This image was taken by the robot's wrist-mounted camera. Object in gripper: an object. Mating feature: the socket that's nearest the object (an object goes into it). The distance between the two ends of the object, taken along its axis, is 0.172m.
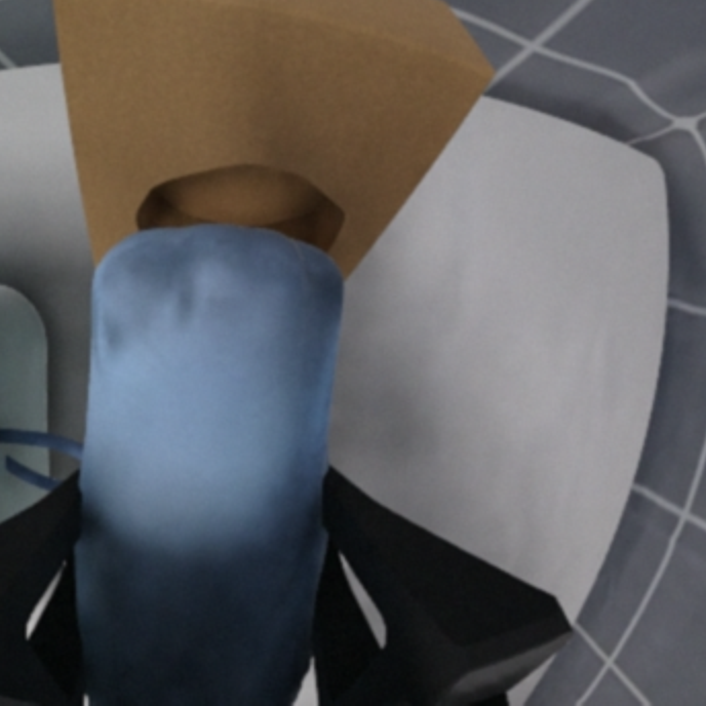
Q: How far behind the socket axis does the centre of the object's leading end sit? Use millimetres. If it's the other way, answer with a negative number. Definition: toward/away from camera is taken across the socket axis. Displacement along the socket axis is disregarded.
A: -15
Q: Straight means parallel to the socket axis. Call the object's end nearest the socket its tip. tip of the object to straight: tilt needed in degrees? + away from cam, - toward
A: +19°
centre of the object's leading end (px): (219, 243)
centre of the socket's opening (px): (239, 231)
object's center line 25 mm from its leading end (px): (213, 353)
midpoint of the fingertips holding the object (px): (203, 470)
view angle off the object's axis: 75°
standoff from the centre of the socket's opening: 15 mm
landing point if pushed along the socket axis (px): (221, 194)
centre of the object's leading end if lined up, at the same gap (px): (238, 277)
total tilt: 19°
